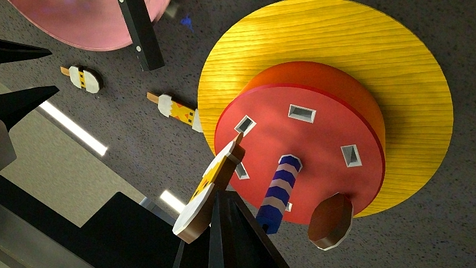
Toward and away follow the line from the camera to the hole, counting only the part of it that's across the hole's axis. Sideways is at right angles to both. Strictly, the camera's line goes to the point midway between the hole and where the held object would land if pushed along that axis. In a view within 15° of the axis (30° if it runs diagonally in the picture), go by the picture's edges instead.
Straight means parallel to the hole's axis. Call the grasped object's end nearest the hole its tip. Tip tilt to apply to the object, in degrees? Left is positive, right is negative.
-5°

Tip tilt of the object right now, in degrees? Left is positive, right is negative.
+5°
